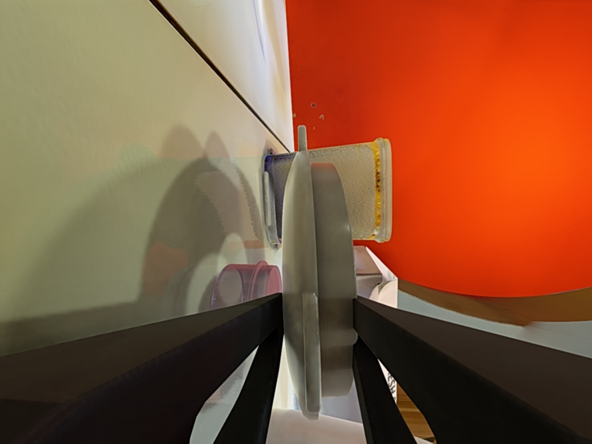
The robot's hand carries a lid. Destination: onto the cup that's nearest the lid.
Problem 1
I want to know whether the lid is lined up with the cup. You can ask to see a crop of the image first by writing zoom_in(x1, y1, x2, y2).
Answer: zoom_in(180, 174, 450, 444)
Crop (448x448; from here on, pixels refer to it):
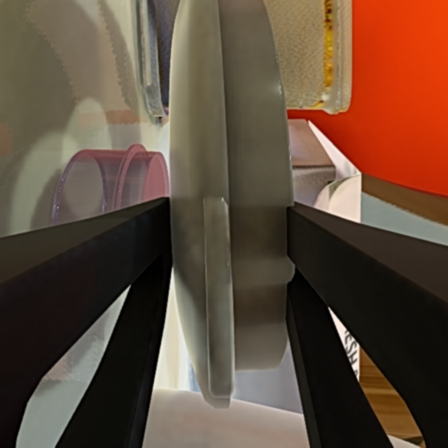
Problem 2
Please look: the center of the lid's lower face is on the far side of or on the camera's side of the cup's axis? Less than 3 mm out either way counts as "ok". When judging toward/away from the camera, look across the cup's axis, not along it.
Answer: ok
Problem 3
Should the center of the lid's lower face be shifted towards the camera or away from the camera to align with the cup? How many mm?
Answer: Towards, 1.3 mm
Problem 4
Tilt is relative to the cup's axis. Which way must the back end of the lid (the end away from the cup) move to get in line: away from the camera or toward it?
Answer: Toward it
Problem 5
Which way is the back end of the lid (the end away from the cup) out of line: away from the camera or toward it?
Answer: Away from the camera
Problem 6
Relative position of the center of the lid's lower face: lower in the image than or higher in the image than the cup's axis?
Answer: Higher
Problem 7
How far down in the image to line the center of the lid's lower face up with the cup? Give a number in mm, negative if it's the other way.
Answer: +18.7
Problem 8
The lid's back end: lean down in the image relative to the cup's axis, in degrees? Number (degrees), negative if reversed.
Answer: -1
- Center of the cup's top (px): [158, 208]
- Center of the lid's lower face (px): [180, 155]
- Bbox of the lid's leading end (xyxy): [166, 9, 187, 333]
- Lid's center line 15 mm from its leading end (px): [220, 154]
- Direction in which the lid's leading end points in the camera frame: [-1.00, 0.03, 0.02]
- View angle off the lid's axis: 87°
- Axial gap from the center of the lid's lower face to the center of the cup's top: 7.8 mm
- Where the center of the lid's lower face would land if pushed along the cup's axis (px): [160, 155]
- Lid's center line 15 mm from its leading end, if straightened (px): [220, 154]
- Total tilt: 7°
